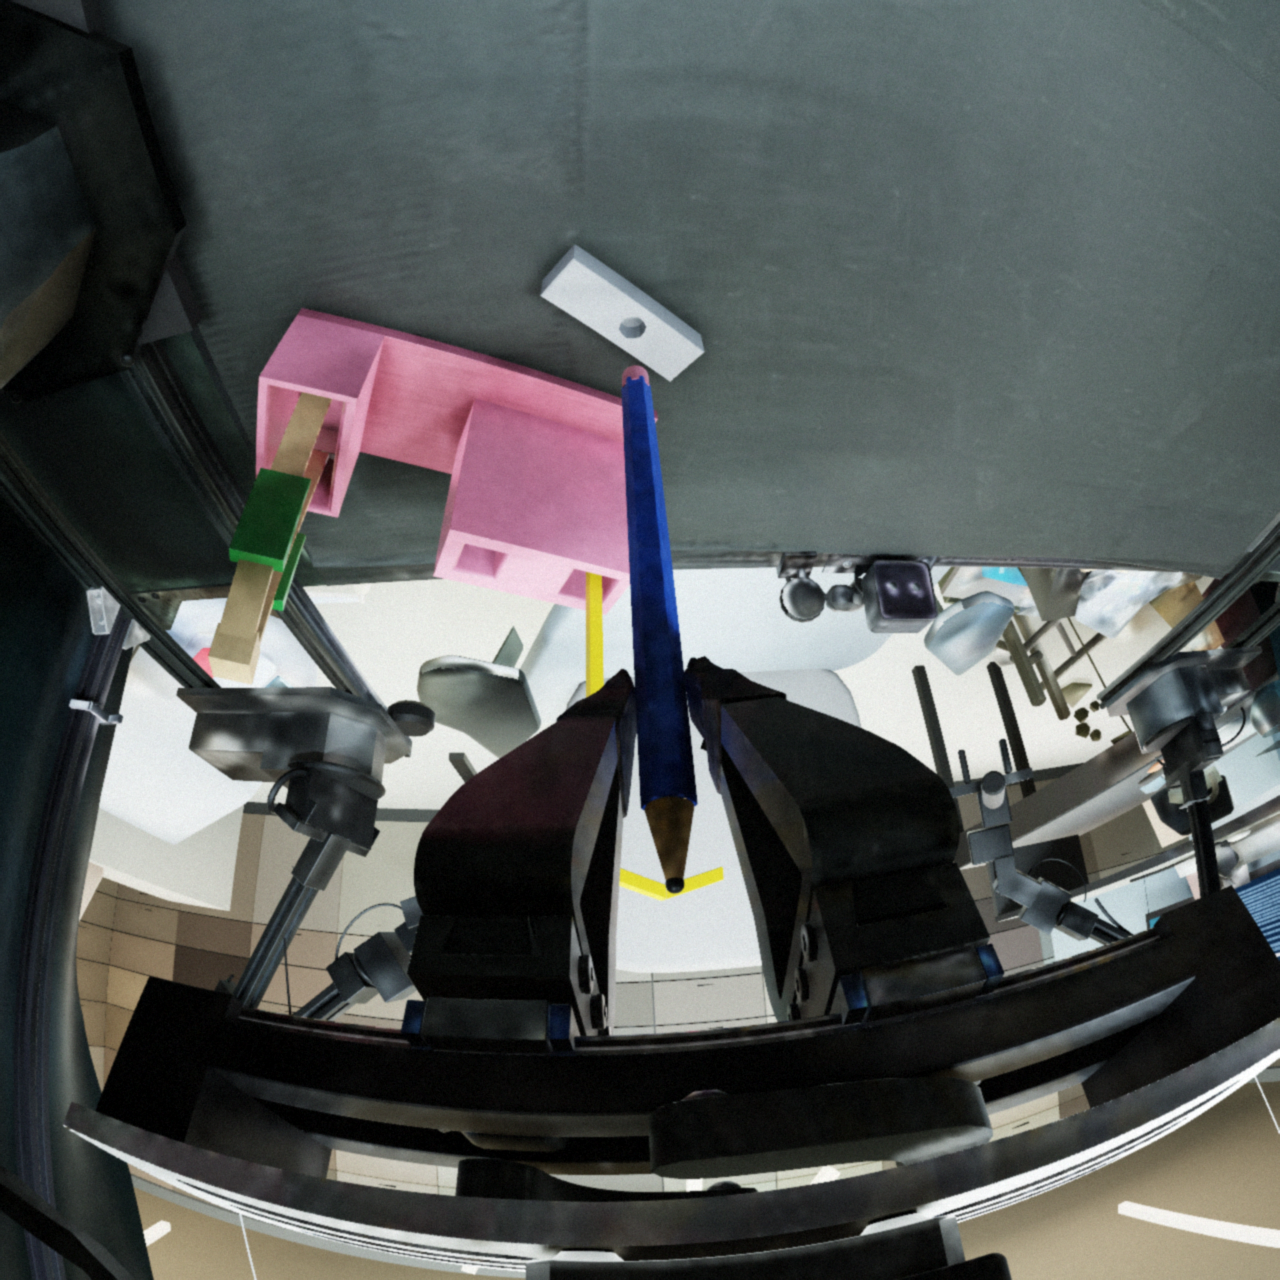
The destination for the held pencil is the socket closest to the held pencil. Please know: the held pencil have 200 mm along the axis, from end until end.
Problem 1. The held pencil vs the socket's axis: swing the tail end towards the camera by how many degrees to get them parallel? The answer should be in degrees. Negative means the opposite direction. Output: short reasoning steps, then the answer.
Leading end at [635, 376]
50 mm back along its center line: [640, 440]
If it were straight, that would be at [640, 459]
The difference has a component of 17.9 px nearer to the camera
At about 2.15 px/mm, that's 17.9 / 2.15 = 8.3 mm
Its tail end leans asin(8.3 / 50) = 10° that way, so its leading end points further from the camera
Final answer: -10

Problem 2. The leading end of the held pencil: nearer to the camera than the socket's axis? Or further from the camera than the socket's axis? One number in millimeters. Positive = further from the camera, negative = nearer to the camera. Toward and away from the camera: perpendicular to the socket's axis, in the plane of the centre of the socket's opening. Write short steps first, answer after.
Leading end at [635, 376], socket at [632, 327]
Gap along the axis ≈ 33.6 mm
Pushed straight in, it lands at [631, 332]
Its miss has a component of 4.9 px further from the camera
Scale that way ≈ 1.89 px/mm
Offset = 4.9 / 1.89 = 2.6 mm
Final answer: +2.6

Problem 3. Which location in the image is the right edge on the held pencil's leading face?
[648, 375]

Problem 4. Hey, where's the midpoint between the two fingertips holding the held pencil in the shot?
[660, 679]

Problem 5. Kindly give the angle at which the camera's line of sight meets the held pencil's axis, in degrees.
26

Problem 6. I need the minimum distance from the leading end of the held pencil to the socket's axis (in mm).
2.7
